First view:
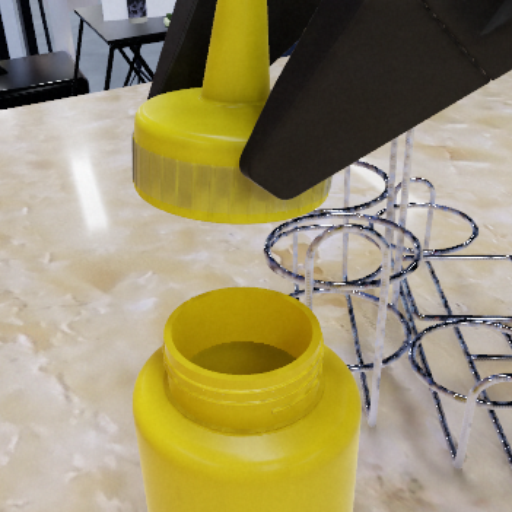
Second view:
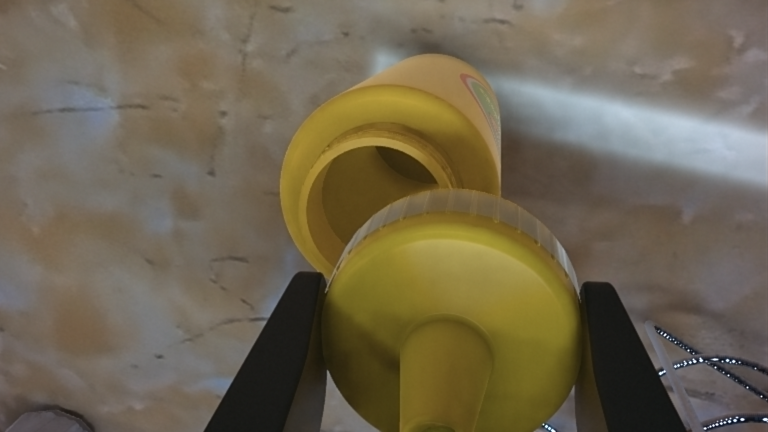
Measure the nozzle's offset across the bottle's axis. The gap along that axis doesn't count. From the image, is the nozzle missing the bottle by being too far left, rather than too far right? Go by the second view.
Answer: No
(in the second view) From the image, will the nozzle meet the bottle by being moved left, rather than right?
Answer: Yes
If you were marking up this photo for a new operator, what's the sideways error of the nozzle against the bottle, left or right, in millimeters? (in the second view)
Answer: Right, 17.8 mm
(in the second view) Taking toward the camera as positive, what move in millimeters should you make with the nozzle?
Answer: 1.9 mm
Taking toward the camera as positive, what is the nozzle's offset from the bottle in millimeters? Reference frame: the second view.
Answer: -1.9 mm
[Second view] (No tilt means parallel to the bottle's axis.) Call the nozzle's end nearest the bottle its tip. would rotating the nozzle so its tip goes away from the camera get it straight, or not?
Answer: yes
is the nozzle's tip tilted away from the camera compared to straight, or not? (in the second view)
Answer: no
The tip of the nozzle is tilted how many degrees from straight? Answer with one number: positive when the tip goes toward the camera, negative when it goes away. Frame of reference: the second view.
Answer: +6°
